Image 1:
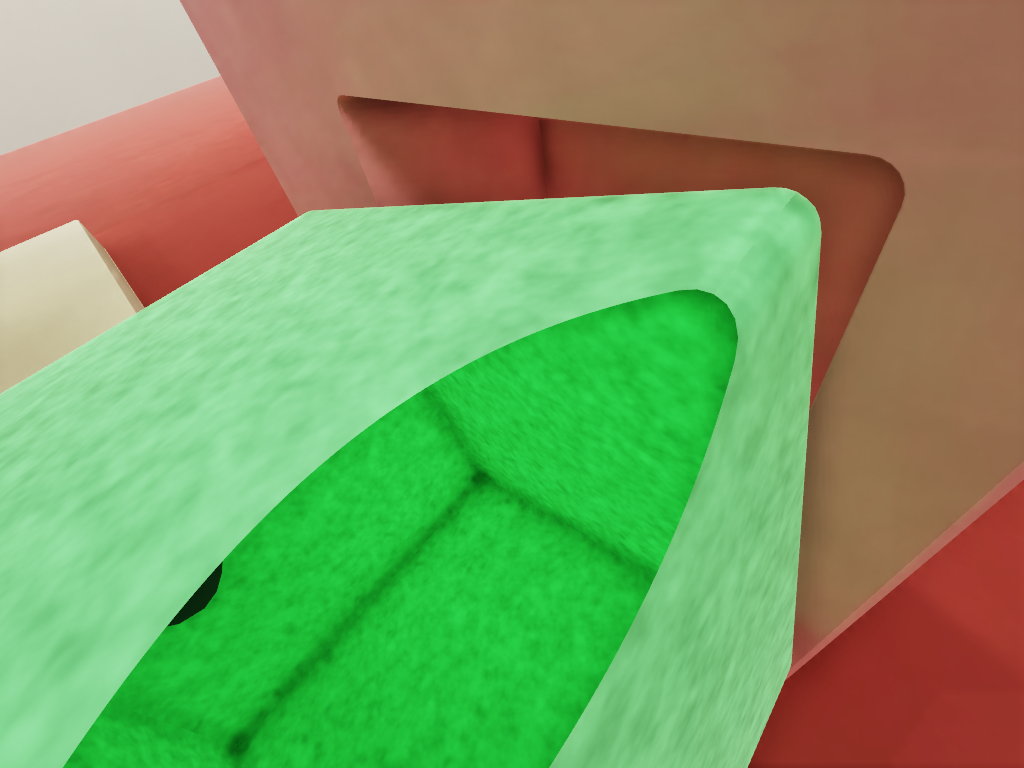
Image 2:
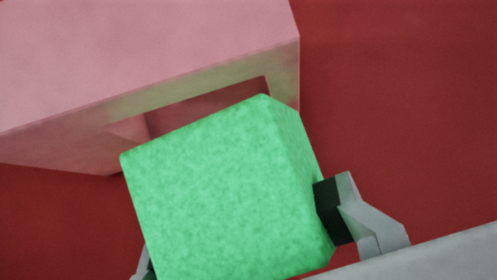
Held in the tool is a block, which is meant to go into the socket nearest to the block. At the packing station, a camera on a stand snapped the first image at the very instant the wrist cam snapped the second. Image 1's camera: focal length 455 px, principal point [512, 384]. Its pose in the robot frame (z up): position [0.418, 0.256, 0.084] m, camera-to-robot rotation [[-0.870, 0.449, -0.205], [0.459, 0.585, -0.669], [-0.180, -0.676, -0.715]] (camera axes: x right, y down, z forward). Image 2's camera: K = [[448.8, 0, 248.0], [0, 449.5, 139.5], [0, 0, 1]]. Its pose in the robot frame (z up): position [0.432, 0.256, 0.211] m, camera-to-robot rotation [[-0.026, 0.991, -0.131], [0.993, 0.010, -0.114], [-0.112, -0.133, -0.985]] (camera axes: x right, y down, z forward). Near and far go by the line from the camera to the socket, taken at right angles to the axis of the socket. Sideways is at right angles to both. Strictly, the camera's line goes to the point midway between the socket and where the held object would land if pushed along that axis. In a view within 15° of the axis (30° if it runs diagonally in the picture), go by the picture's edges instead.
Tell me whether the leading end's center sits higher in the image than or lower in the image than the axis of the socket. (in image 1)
lower
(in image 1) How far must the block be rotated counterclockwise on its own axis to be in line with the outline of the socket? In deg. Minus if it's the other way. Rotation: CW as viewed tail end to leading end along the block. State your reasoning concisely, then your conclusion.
Across its leading end, its midline runs from [418, 369] to [806, 526]
Matched to the socket, that would run from [403, 343] to [796, 558]
So it's rolled about 12° counterclockwise
So: -12
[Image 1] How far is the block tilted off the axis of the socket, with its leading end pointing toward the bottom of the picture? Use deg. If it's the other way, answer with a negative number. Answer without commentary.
-4
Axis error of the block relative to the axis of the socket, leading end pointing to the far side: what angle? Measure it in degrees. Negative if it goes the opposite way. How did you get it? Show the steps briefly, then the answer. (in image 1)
If it were straight, the block would be seen about 67° from end-on
It's seen about 66° from end-on
Its tail end leans 67 - 66 = 1° to the near side, so its leading end points to the far side
So: 1
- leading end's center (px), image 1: [545, 420]
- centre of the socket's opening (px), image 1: [543, 360]
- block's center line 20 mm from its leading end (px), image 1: [427, 551]
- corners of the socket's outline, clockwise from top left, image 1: [332, 94], [922, 160], [726, 592], [459, 404]
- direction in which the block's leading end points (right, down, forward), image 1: [0.64, -0.65, 0.41]
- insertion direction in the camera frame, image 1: [0.69, -0.61, 0.40]
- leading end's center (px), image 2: [216, 129]
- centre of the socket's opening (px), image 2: [199, 117]
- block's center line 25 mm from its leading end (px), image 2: [238, 189]
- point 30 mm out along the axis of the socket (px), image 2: [220, 192]
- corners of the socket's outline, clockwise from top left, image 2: [96, 127], [265, 74], [275, 110], [153, 148]
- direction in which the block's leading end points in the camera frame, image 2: [-0.34, -0.93, 0.14]
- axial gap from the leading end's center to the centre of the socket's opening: 5.7 mm
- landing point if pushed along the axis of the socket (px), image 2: [212, 115]
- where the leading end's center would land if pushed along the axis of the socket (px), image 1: [574, 392]
